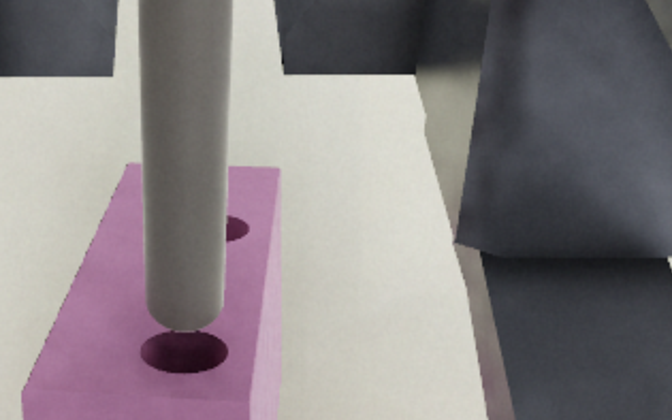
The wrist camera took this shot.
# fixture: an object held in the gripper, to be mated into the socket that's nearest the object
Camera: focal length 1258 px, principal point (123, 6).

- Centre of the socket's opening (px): (184, 351)
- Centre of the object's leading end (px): (184, 306)
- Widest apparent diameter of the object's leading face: 78 px
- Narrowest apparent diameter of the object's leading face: 61 px
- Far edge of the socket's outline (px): (183, 329)
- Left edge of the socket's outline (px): (139, 351)
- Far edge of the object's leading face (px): (184, 276)
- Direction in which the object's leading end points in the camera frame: [0.03, 0.80, 0.61]
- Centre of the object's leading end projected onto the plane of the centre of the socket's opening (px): (185, 348)
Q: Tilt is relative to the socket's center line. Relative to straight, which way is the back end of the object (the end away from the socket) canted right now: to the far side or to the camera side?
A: Camera side
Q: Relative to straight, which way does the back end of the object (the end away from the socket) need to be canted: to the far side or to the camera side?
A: Far side
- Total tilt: 24°
